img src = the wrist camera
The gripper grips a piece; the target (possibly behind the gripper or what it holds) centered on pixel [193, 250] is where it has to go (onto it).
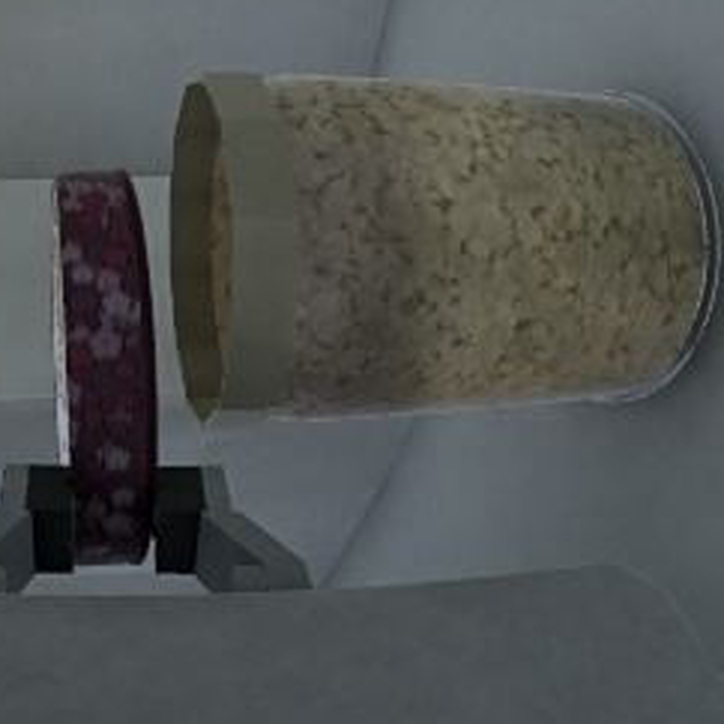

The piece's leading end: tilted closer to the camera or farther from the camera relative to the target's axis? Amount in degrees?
1 degree farther

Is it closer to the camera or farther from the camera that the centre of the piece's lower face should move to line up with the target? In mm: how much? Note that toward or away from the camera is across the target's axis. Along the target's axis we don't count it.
Hard to tell from this view: probably between 10.0 mm closer and 7.0 mm farther. A closer look or another angle would help.
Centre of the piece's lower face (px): [128, 366]
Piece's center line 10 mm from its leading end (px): [90, 368]
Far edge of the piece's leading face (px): [110, 356]
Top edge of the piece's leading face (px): [122, 169]
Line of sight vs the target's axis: 80 degrees
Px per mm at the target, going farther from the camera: 0.7
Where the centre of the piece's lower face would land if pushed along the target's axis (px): [197, 364]
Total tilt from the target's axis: 1 degree
